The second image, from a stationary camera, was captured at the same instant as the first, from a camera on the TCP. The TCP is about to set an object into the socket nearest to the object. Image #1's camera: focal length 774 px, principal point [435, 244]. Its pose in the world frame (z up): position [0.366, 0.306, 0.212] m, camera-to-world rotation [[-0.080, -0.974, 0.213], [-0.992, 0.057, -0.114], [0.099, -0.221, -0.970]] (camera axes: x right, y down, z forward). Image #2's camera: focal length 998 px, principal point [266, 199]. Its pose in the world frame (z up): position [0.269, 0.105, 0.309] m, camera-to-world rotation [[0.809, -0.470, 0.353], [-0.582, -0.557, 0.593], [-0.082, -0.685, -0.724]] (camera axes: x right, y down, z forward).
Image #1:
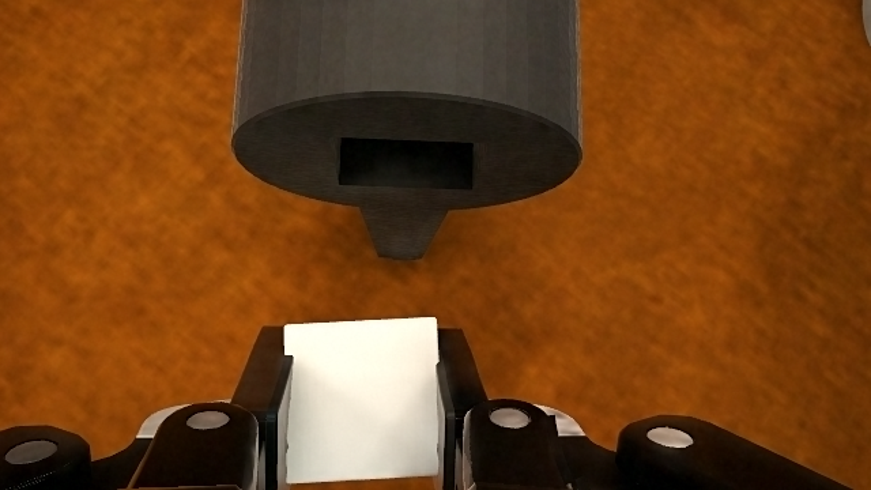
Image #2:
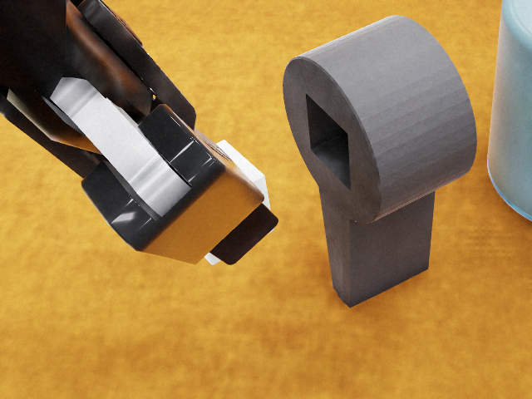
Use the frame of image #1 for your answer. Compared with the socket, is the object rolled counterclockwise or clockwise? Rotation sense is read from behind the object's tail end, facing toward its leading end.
counterclockwise
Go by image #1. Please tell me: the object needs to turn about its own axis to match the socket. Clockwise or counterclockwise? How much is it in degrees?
clockwise, 3°
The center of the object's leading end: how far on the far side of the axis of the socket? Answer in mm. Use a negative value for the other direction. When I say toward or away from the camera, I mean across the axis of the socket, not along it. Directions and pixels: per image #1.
+8.8
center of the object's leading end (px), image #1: [366, 328]
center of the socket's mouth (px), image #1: [407, 166]
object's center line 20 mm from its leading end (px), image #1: [370, 447]
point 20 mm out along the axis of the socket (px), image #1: [404, 281]
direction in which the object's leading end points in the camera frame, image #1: [-0.05, -0.98, 0.22]
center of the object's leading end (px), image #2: [249, 184]
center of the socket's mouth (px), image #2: [328, 142]
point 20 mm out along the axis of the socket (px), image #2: [275, 167]
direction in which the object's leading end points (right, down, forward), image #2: [0.82, -0.46, 0.34]
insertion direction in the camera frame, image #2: [0.86, -0.41, 0.29]
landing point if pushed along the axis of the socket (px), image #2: [319, 151]
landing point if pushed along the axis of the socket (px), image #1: [372, 180]
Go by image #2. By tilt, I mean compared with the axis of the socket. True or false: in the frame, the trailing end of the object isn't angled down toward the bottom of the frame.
False
